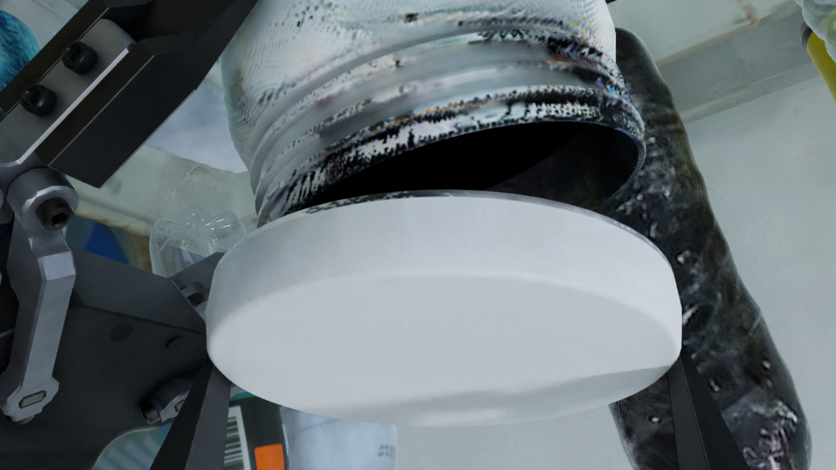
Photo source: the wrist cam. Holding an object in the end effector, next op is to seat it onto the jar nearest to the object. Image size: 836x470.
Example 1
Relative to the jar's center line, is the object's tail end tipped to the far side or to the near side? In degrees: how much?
12° to the near side
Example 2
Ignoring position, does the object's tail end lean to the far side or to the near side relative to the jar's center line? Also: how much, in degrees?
12° to the near side
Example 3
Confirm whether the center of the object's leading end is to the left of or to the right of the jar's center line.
Left
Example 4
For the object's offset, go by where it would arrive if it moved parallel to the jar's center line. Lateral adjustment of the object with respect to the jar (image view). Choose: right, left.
Right
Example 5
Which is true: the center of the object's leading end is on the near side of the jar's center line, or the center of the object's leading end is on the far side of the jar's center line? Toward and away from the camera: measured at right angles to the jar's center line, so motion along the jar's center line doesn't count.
Near side
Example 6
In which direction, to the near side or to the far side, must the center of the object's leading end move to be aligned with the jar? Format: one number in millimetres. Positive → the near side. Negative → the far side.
-12.3
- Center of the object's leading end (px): (440, 310)
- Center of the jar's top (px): (458, 219)
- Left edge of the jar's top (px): (275, 269)
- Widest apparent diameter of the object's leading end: 462 px
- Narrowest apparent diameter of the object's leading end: 187 px
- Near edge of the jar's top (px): (442, 136)
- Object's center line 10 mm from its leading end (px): (441, 359)
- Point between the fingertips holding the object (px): (441, 307)
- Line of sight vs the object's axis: 67°
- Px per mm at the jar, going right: 4.5
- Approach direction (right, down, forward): [-0.24, -0.92, 0.31]
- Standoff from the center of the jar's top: 21.5 mm
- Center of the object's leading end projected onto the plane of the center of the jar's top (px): (414, 211)
